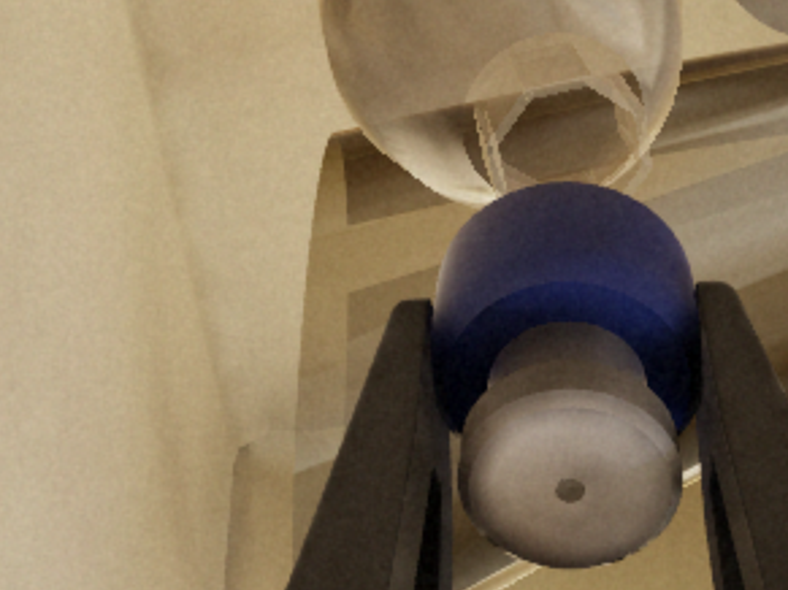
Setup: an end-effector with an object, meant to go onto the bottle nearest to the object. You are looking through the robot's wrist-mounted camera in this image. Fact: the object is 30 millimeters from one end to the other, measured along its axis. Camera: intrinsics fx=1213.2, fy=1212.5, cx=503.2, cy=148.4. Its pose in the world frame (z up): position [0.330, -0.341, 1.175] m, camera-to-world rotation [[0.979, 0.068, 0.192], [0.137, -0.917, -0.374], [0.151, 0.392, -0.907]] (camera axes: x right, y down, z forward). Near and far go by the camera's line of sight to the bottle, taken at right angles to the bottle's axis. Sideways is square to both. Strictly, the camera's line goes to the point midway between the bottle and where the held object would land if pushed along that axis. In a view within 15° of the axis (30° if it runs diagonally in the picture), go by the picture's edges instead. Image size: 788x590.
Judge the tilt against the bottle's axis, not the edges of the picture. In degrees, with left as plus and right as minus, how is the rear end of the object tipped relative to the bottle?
+10°
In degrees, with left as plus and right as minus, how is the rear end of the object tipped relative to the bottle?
+10°
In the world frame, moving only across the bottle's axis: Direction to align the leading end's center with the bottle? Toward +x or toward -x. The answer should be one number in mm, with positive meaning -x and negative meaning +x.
-5
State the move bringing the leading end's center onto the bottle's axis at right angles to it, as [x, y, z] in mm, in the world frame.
[5.3, 4.9, 0.0]
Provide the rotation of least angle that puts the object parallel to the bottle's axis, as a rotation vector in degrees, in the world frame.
[-2, 10, 0]
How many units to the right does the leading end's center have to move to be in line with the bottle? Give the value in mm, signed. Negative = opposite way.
+7
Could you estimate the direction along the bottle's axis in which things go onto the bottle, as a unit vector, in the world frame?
[0.00, 0.00, -1.00]
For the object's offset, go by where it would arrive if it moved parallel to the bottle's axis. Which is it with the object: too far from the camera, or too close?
Too far from the camera, 2 mm.
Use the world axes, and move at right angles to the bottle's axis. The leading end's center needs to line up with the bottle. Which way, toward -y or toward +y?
+y
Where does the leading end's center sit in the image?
[564, 296]
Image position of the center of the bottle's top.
[570, 155]
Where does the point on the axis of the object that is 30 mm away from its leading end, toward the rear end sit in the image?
[570, 491]
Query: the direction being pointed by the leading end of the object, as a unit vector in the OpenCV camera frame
[0.03, -0.41, 0.91]
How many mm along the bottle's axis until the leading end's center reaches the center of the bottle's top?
26 mm
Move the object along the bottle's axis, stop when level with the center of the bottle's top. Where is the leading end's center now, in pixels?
[522, 189]
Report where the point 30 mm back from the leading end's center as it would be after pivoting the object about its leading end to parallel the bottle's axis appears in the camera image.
[637, 483]
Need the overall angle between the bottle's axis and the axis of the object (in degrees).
10°
